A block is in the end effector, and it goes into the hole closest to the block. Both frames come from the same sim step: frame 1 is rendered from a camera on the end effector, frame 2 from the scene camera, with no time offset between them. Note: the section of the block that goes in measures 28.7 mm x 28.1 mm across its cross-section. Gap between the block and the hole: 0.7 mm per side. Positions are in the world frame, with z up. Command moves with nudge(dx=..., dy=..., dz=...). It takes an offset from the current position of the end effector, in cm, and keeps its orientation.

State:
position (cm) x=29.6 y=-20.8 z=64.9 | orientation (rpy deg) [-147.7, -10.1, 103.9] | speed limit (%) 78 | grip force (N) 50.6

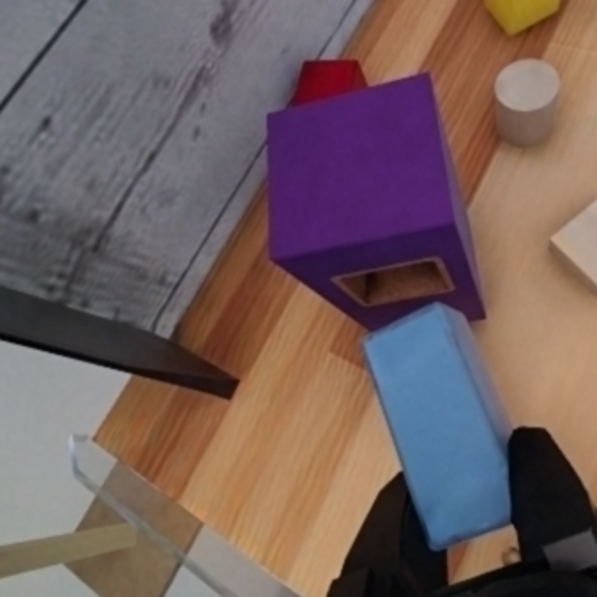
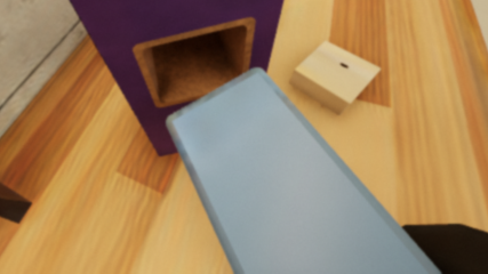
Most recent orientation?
[-147.7, -10.1, 103.9]

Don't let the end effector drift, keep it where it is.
nudge(dx=0.0, dy=0.0, dz=0.0)
